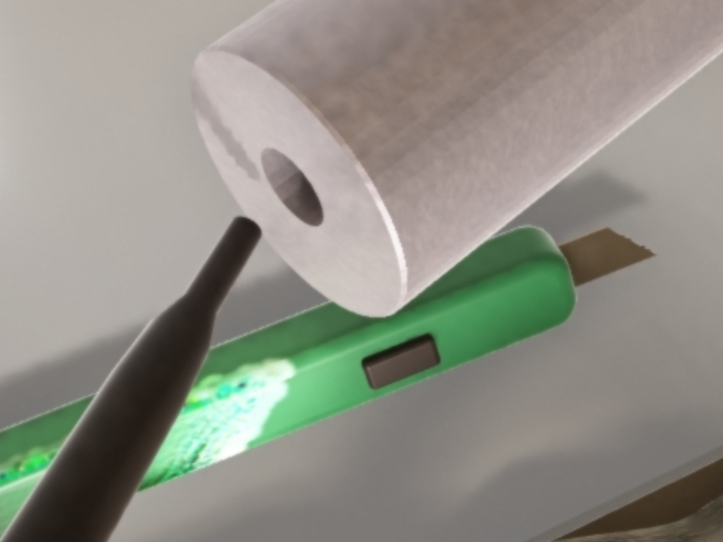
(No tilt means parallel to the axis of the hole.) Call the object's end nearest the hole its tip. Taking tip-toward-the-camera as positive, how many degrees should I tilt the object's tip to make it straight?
23 degrees

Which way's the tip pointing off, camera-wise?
Away from the camera.

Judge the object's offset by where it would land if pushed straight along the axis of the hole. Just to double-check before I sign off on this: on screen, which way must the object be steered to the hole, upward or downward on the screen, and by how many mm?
Upward, 0.7 mm

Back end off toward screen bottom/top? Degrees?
Toward screen bottom, 17°

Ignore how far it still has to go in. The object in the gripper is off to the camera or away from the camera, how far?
Away from the camera, 5.3 mm.

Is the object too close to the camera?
No.

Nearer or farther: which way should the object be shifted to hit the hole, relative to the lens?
Nearer
